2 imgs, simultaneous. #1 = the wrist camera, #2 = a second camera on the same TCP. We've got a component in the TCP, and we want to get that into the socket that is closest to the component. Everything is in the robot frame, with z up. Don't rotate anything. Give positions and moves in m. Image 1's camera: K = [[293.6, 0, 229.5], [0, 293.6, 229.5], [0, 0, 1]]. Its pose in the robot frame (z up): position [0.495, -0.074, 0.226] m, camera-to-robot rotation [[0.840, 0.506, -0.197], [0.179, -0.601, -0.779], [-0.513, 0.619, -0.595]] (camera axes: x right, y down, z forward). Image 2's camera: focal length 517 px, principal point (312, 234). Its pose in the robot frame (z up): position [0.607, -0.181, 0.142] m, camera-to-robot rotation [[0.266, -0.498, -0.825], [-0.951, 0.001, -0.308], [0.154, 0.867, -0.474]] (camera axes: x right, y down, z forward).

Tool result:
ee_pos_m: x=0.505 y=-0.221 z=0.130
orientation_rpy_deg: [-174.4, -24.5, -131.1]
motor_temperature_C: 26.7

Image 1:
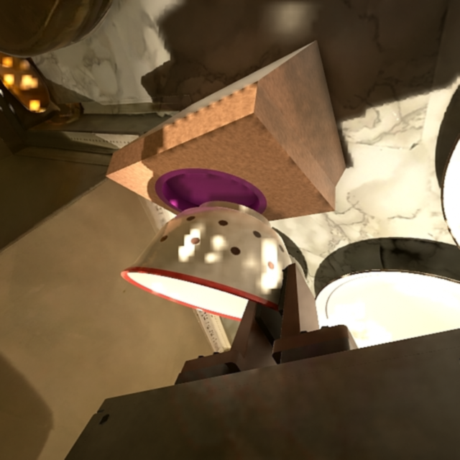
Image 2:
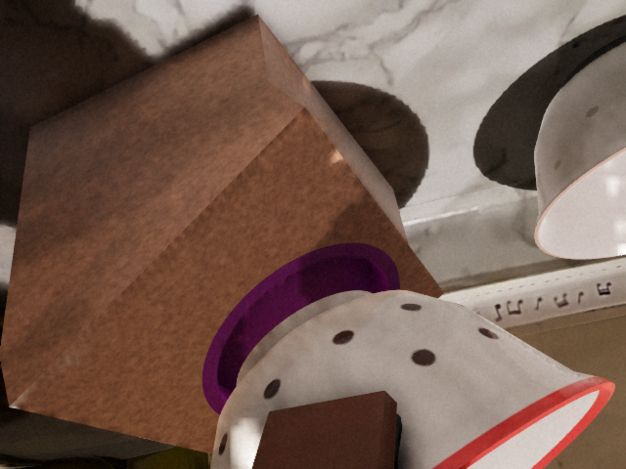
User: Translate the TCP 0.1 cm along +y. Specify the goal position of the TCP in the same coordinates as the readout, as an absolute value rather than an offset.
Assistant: x=0.505 y=-0.220 z=0.130
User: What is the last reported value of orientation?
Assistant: [-174.4, -24.5, -131.1]
